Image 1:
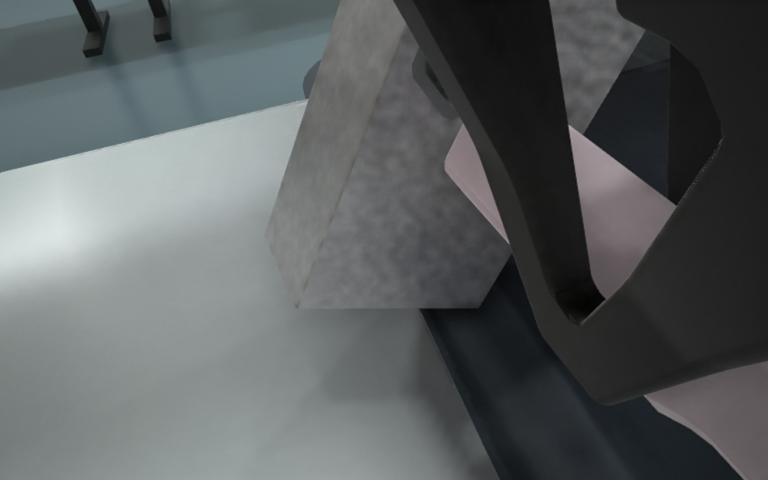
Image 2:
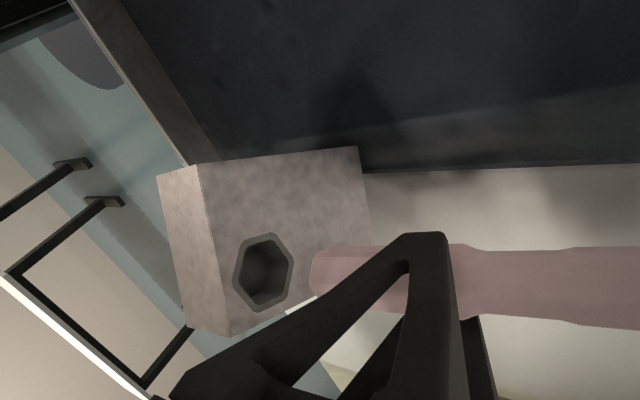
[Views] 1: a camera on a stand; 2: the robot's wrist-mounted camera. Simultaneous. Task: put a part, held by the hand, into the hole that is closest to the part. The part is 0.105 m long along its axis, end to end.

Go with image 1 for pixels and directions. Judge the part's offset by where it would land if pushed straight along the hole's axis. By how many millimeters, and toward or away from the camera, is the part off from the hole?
1.2 mm toward the camera.

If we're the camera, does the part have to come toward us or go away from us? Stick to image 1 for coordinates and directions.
away from us

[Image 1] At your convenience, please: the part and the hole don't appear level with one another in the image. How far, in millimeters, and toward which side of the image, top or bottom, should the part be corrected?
Toward the top, 12.7 mm

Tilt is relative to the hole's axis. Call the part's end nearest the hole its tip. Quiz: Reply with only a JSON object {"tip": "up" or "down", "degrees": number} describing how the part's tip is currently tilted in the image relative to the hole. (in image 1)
{"tip": "up", "degrees": 2}
